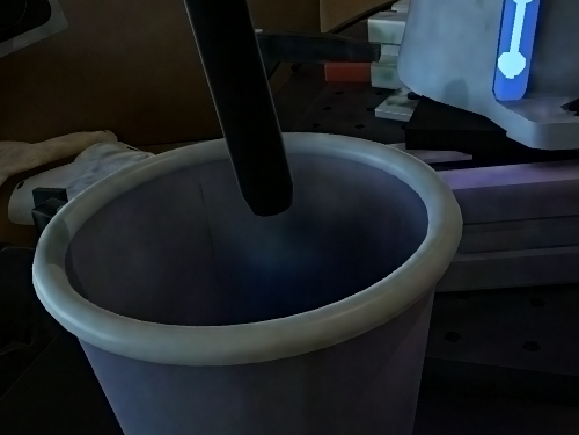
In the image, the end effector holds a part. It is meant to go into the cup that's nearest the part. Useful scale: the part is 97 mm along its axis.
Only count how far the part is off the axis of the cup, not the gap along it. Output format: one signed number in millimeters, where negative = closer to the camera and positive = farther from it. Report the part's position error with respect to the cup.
-4.9
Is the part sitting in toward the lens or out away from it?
in
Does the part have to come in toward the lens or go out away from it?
out
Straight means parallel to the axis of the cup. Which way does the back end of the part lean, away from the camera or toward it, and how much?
Toward the camera, 2.4 degrees.
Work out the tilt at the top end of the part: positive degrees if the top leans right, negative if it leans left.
-7.0°
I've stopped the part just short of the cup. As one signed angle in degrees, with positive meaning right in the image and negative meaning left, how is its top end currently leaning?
-7.0°
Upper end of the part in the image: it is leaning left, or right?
left
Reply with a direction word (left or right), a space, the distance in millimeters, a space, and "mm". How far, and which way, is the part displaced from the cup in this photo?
right 6.3 mm
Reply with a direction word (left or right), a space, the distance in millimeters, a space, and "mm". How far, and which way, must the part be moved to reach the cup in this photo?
left 6.3 mm
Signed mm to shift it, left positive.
6.3 mm
